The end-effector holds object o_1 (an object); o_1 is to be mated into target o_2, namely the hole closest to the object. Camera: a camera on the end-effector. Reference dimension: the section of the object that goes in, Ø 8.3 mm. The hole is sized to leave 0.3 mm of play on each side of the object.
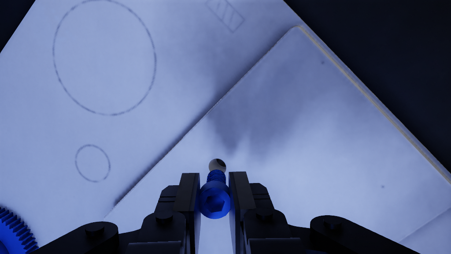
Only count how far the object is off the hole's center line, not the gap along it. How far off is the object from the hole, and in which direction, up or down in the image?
2.6 mm up
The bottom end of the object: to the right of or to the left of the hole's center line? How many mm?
5.4 mm right
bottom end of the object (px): (216, 177)
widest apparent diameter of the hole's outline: 18 px
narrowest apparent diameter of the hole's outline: 16 px
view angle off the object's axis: 20°
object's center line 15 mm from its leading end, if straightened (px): (206, 190)
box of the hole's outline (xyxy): [208, 158, 225, 175]
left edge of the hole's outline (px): (208, 166)
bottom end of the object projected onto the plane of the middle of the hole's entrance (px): (227, 163)
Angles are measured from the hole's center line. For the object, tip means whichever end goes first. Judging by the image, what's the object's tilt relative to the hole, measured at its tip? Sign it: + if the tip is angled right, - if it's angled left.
-14°
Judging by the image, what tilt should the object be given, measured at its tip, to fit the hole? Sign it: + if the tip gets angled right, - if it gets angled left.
14°
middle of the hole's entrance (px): (217, 167)
